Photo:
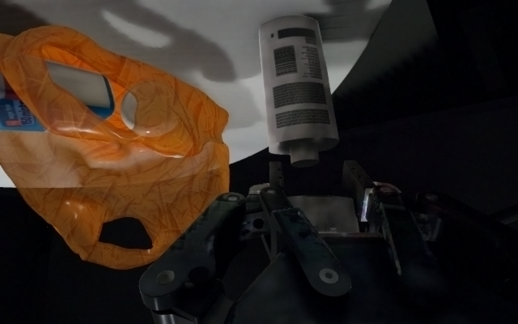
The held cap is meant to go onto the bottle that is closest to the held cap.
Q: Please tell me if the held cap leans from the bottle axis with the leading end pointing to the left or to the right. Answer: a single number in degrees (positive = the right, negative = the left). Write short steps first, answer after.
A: Leading end at (314, 202)
10 mm back along its center line: (316, 218)
If it were straight, that would be at (317, 218)
The difference has a component of 1.0 px to the left
At about 1.69 px/mm, that's 1.0 / 1.69 = 0.6 mm
Its rear end leans asin(0.6 / 10) = 3° that way, so its leading end points to the right
=> 3
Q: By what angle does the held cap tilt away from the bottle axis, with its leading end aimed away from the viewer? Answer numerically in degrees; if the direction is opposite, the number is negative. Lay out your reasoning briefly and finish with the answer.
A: If it were straight, the held cap would be seen about 83° from end-on
It's seen about 74° from end-on
Its rear end leans 83 - 74 = 9° toward the viewer, so its leading end points away from the viewer
=> 9
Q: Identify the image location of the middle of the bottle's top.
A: (305, 163)
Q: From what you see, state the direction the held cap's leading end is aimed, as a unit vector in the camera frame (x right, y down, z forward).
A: [0.02, -0.91, 0.42]
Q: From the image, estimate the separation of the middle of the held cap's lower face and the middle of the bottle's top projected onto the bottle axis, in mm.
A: 25.3 mm
